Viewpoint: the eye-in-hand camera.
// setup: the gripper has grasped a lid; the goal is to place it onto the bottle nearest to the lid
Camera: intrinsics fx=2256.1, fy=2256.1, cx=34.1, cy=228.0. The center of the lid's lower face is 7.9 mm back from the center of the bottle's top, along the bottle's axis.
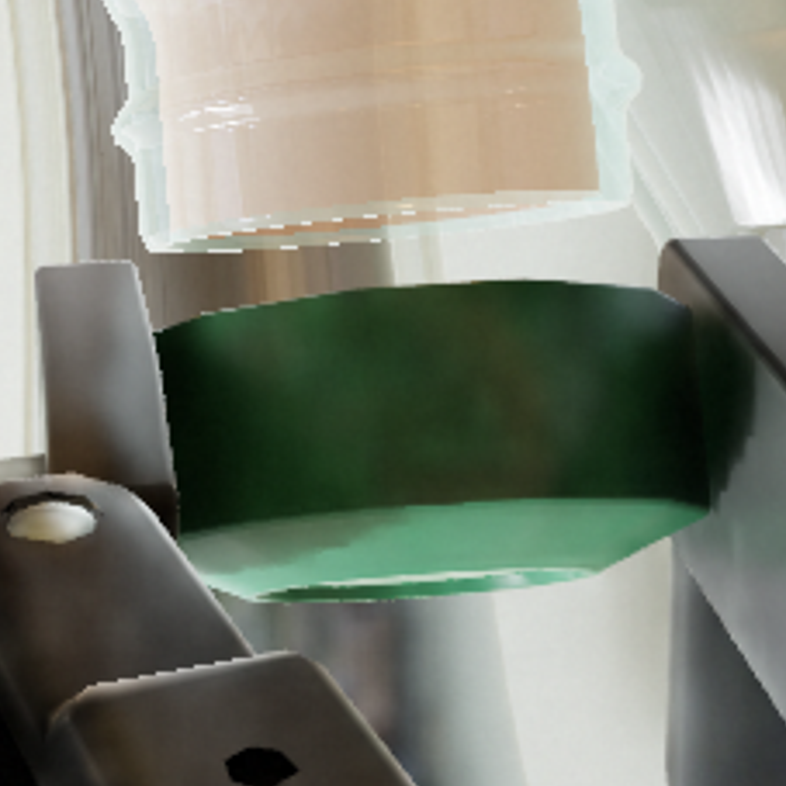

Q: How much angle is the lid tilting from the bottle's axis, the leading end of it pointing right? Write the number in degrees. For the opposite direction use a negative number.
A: 0
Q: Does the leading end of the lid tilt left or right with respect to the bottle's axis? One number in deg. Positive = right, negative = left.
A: 0
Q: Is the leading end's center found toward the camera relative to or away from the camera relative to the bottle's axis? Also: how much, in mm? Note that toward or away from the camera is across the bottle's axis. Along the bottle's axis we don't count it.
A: Hard to tell from this view: probably between 16.0 mm toward and 3.0 mm away. A closer look or another angle would help.
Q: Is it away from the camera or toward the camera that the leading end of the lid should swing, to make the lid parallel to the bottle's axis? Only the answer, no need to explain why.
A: Toward
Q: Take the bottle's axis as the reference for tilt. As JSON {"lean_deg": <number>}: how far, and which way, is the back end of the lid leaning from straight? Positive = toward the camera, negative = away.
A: {"lean_deg": 10}
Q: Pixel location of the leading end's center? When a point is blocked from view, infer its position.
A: (395, 339)
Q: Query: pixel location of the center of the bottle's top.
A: (383, 229)
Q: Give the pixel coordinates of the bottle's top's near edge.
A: (382, 215)
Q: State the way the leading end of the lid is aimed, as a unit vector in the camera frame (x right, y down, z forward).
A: [-0.06, -0.97, 0.23]
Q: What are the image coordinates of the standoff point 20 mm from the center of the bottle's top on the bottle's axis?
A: (409, 509)
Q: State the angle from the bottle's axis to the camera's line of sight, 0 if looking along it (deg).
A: 87
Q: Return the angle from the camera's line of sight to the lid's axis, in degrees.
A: 80
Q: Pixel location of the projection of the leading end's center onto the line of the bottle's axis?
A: (393, 339)
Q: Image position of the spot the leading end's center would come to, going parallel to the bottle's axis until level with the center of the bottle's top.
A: (385, 229)
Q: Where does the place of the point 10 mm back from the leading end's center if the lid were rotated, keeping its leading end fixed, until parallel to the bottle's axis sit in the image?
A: (408, 479)
